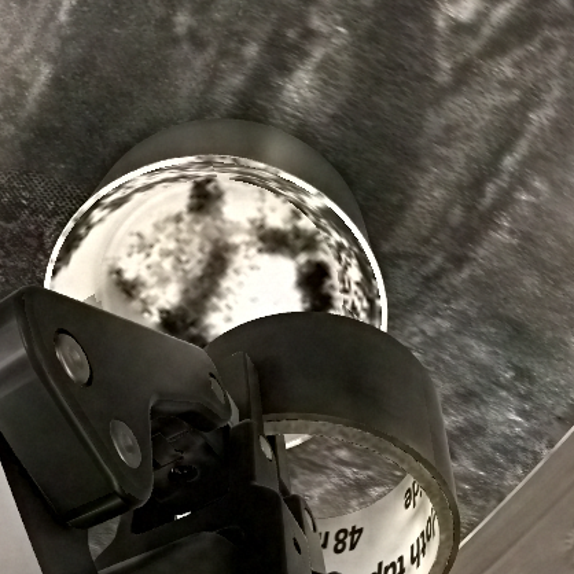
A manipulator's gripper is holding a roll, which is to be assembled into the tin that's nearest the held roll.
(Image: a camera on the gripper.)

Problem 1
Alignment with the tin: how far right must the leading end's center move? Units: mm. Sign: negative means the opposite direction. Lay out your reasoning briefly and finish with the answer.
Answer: Leading end at (306, 433), tin at (212, 327)
Gap along the axis ≈ 27.0 mm
Pushed straight in, it lands at (304, 385)
Its miss has a component of 96.1 px right
Scale that way ≈ 2.9 px/mm
Offset = 96.1 / 2.9 = 33.1 mm
Final answer: -33.1

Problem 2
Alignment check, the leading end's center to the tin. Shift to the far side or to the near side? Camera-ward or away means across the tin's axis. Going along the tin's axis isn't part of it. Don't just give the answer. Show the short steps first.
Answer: Leading end at (306, 433), tin at (212, 327)
Gap along the axis ≈ 27.0 mm
Pushed straight in, it lands at (304, 385)
Its miss has a component of 52.4 px to the far side
Scale that way ≈ 2.46 px/mm
Offset = 52.4 / 2.46 = 21.3 mm
Final answer: Near side

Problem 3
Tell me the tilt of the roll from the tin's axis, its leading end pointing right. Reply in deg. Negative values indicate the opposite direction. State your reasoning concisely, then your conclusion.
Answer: Leading end at (306, 433)
20 mm back along its center line: (303, 474)
If it were straight, that would be at (307, 475)
The difference has a component of 4.4 px left
At about 3.35 px/mm, that's 4.4 / 3.35 = 1.3 mm
Its rear end leans asin(1.3 / 20) = 4° that way, so its leading end points right
Final answer: 4
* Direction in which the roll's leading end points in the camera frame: [0.19, -0.57, 0.80]
